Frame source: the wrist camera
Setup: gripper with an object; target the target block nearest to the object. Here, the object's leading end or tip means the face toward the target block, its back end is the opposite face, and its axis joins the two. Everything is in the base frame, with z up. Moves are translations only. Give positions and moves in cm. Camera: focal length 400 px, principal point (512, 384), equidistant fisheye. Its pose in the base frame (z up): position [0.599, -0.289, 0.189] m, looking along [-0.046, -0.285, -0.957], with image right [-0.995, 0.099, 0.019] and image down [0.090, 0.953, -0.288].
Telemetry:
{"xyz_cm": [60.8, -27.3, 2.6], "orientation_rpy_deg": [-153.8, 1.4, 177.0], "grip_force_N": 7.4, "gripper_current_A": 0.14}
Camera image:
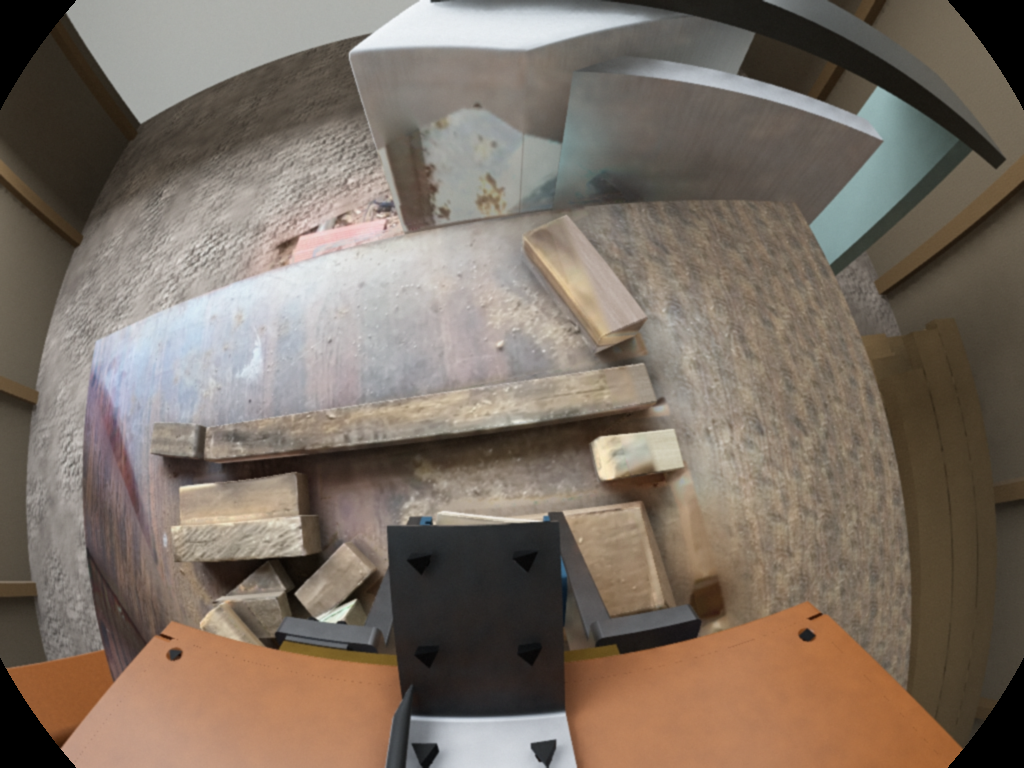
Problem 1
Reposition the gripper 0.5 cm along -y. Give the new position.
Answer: [60.8, -27.8, 2.6]
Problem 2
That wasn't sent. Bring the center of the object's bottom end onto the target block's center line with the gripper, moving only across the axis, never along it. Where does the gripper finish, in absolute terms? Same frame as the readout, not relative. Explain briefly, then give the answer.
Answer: Now at [60.8, -27.3, 2.6]
Move by [-2.0, 2.1, 0.0]
x: 60.8 - 2.0 = 58.8
y: -27.3 + 2.1 = -25.2
z: 2.6 + 0.0 = 2.6
Answer: [58.8, -25.2, 2.6]
